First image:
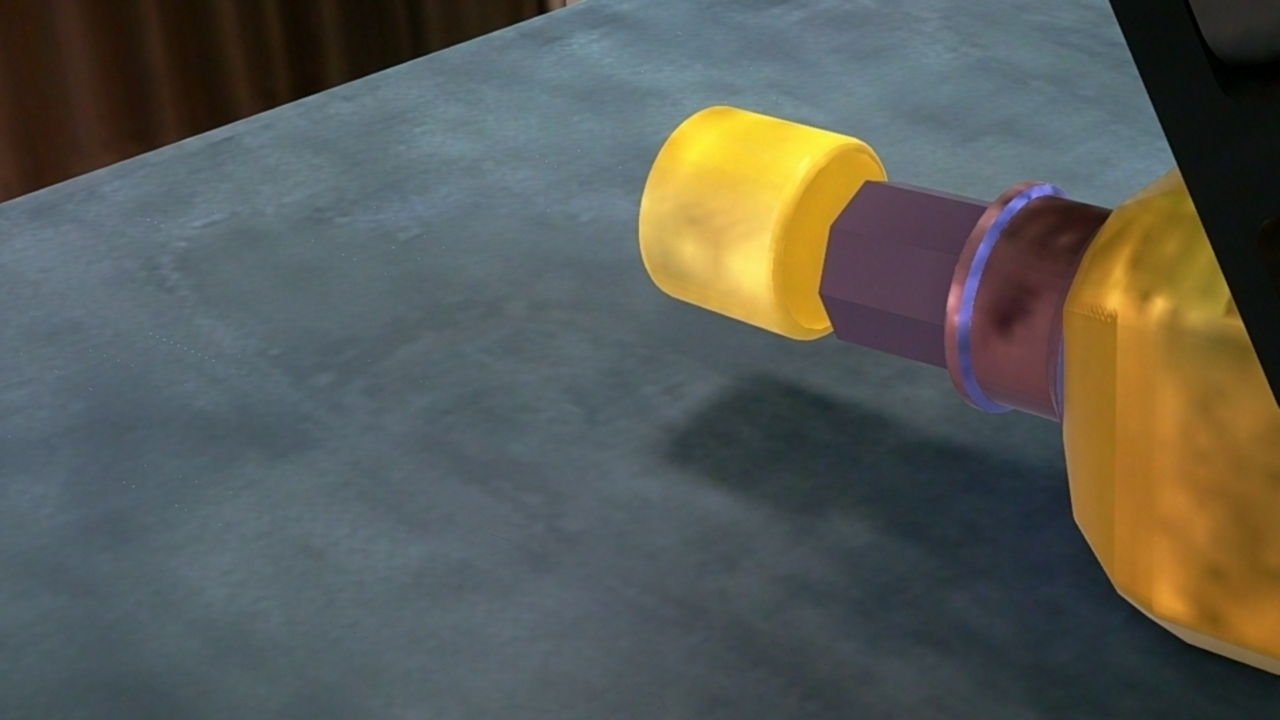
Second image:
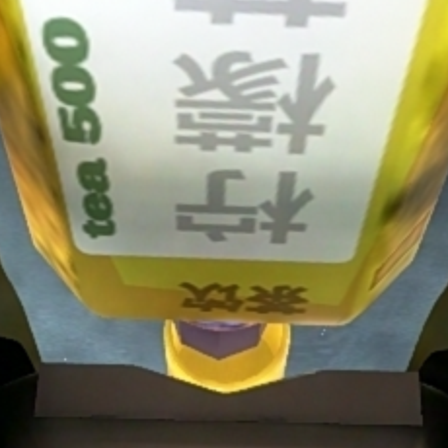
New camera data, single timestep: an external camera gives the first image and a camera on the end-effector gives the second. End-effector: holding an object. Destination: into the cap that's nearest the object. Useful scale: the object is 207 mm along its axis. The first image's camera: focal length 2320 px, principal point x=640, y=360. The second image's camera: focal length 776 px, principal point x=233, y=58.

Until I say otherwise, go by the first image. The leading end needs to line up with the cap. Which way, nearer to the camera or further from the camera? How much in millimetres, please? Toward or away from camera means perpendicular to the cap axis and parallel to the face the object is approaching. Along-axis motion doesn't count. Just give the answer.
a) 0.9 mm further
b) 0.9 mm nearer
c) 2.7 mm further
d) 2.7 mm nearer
d
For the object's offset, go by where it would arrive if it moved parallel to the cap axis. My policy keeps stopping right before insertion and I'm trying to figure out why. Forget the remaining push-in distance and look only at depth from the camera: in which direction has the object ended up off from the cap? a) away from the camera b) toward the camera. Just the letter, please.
a
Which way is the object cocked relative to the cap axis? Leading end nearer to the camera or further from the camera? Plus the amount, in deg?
Further, 2°
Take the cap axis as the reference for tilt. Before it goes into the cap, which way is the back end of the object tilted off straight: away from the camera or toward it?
The back end is tilted 2° toward the camera.
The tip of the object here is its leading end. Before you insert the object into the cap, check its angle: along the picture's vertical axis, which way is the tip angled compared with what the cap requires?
Down
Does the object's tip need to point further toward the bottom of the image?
No
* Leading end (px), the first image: x=869, y=259
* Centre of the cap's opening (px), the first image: x=835, y=241
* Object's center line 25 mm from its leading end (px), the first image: x=1020, y=300
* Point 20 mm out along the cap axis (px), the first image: x=955, y=277
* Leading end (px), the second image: x=220, y=308
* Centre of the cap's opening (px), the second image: x=227, y=327
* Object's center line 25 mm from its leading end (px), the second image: x=222, y=253
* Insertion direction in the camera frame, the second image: [-0.02, 0.72, 0.69]
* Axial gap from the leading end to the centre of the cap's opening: 4.5 mm
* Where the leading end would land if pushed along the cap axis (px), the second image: x=220, y=317
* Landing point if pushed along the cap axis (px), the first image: x=842, y=252
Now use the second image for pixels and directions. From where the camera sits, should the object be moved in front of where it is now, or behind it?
in front
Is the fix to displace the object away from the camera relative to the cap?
No
